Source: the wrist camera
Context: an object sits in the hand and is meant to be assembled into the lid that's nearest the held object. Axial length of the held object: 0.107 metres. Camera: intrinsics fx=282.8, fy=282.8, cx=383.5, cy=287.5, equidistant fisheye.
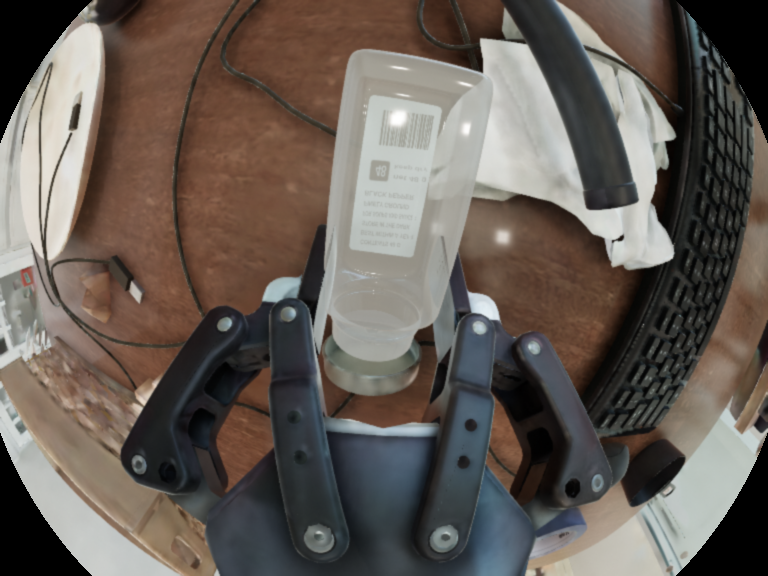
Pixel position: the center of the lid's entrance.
[372, 347]

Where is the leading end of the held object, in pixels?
[372, 333]

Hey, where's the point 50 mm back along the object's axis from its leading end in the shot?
[390, 226]

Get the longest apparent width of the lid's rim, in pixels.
93 px

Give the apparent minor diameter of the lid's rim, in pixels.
47 px

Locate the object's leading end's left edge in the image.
[332, 328]

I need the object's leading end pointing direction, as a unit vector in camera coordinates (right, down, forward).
[-0.15, 0.86, 0.49]

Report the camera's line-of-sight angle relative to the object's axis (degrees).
51°

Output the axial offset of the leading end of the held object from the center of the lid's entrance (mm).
6.0 mm

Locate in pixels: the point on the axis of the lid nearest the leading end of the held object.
[373, 336]

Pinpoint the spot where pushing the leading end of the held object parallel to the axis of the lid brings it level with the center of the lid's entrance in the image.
[372, 344]

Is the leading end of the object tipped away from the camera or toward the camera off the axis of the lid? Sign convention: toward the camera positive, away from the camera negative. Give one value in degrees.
-11

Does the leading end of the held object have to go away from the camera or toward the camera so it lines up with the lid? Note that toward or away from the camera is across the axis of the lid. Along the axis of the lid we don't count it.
toward

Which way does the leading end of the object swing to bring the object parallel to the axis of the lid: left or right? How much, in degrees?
right, 5°

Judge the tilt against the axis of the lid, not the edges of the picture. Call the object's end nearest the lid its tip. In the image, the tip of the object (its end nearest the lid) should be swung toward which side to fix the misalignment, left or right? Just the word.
right
